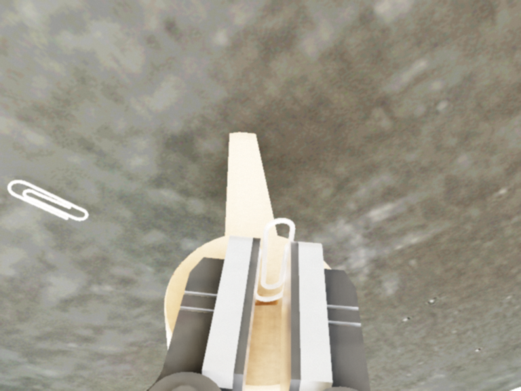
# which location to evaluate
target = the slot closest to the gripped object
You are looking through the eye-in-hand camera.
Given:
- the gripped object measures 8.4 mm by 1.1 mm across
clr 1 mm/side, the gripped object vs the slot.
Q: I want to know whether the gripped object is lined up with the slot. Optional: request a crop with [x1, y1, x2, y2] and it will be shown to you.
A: [200, 220, 330, 350]
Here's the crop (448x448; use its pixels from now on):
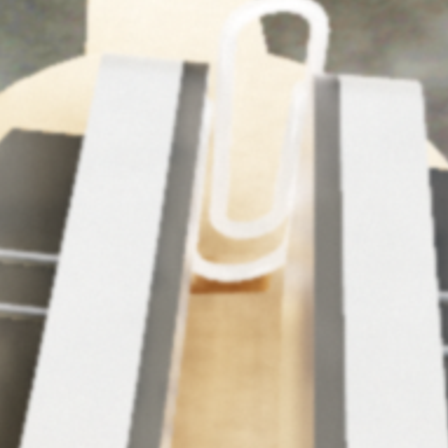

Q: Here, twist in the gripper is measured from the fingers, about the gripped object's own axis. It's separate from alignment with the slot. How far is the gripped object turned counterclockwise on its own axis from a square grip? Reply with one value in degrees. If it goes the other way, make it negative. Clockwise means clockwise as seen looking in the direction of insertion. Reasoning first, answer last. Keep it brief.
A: Across its leading end, its midline runs from (192, 281) to (282, 272)
Square in the fingers, that would run from (192, 272) to (282, 281)
So it's rolled about 13° counterclockwise
Answer: 13

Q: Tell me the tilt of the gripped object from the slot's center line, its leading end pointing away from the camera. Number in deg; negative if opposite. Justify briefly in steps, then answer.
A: If it were straight, the gripped object would be seen about 35° from end-on
It's seen about 34° from end-on
Its rear end leans 35 - 34 = 1° towards the camera, so its leading end points away from the camera
Answer: 1

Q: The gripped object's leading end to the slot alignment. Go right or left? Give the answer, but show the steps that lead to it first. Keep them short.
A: Leading end at (237, 277), slot at (197, 274)
Gap along the axis ≈ 0.8 mm
Pushed straight in, it lands at (236, 283)
Its miss has a component of 40.2 px right
Scale that way ≈ 14.12 px/mm
Offset = 40.2 / 14.12 = 2.8 mm
Answer: Left

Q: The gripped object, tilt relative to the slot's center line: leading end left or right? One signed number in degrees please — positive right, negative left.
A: 1

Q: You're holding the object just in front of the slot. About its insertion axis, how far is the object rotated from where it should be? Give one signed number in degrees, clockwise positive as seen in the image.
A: -5°

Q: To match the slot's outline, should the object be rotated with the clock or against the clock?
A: with

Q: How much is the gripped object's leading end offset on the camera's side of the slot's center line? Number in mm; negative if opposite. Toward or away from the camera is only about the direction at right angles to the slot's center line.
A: 0.3

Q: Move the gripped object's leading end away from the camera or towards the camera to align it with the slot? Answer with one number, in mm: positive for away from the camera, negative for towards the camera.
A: 0.3
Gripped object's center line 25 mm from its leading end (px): (264, 43)
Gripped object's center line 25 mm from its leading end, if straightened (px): (273, 42)
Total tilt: 1 deg
